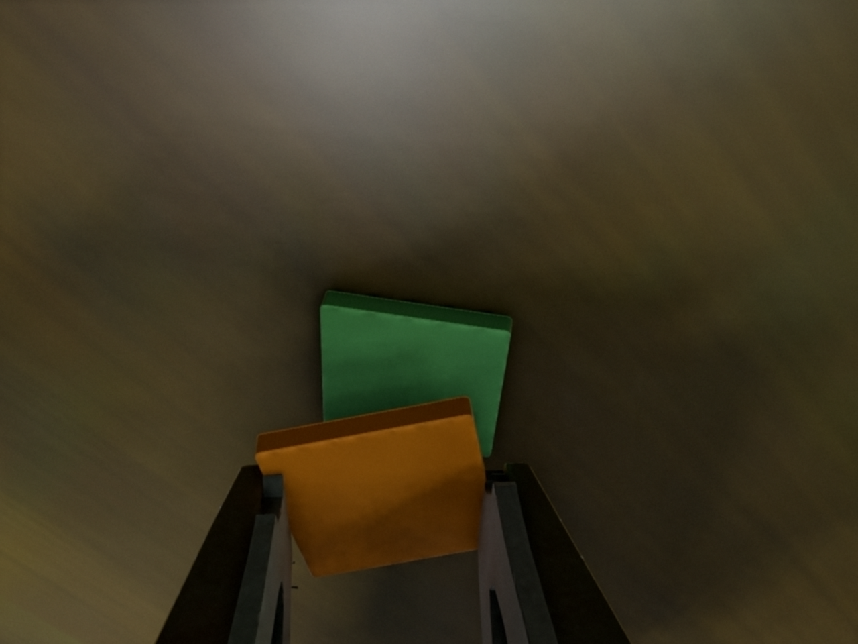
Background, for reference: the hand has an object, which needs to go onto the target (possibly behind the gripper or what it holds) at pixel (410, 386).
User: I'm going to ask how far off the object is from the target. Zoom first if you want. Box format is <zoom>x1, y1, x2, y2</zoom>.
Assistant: <zoom>240, 140, 640, 540</zoom>
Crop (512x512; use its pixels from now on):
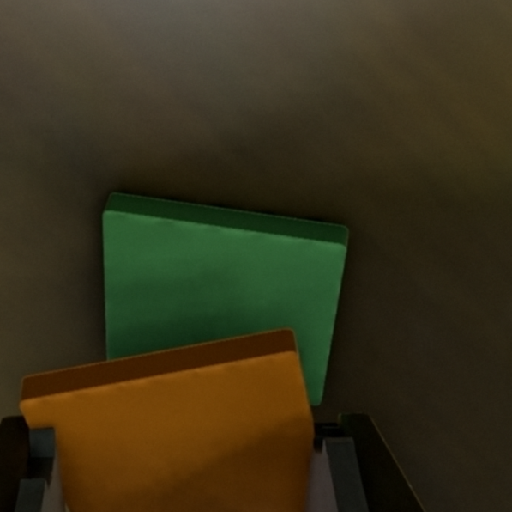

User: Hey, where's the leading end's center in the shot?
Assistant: x=185, y=438

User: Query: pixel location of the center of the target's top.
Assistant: x=217, y=315

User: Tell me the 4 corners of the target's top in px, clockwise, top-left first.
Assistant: x=100, y=210, x=348, y=246, x=320, y=407, x=106, y=374

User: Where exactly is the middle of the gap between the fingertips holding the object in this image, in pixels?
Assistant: x=186, y=451

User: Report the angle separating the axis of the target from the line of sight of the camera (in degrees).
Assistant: 47

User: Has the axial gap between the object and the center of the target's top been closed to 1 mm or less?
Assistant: no

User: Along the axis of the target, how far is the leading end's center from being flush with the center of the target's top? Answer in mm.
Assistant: 16.7 mm

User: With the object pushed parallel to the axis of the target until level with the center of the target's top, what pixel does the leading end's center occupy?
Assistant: x=214, y=313

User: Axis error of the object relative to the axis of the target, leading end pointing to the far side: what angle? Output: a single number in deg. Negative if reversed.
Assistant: +4

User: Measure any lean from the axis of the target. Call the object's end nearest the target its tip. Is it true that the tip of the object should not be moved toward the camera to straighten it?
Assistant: No

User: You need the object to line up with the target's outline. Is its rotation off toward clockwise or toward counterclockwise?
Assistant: It's off toward counterclockwise.

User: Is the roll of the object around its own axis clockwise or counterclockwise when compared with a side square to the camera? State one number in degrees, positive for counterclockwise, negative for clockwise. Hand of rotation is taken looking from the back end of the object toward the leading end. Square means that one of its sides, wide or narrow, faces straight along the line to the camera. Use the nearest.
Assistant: +11

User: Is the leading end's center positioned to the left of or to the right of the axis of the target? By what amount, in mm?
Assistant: 0.4 mm left
